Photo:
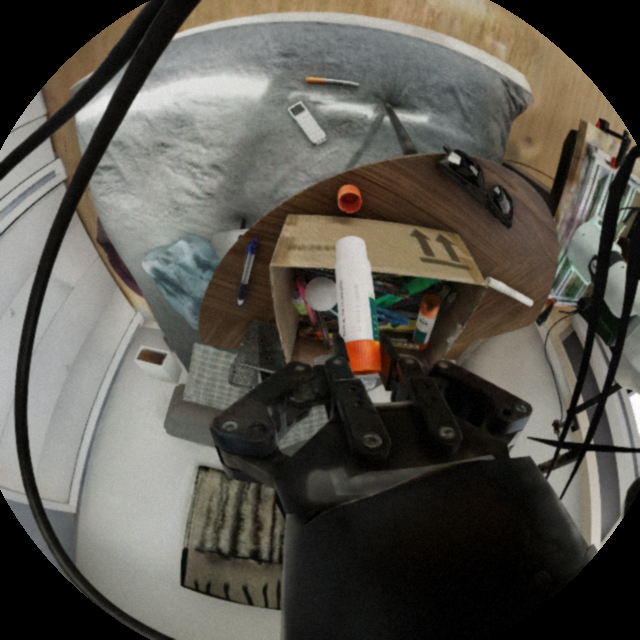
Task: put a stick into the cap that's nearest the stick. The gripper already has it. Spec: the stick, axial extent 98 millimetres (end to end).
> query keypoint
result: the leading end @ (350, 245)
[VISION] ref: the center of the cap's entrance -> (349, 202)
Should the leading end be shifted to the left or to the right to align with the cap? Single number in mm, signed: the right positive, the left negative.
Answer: 4

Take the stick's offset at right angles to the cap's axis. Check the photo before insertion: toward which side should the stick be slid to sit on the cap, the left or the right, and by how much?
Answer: The right, 4 mm

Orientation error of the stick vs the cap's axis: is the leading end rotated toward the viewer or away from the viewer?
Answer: toward

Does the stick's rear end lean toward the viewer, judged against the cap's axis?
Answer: no

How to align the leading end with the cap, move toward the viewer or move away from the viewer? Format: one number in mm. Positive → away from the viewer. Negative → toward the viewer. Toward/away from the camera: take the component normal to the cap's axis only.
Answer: 4
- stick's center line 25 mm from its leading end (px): (353, 272)
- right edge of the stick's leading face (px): (365, 244)
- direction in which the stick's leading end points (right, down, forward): [-0.03, -0.94, 0.34]
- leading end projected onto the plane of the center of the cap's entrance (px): (346, 199)
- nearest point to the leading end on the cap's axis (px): (355, 249)
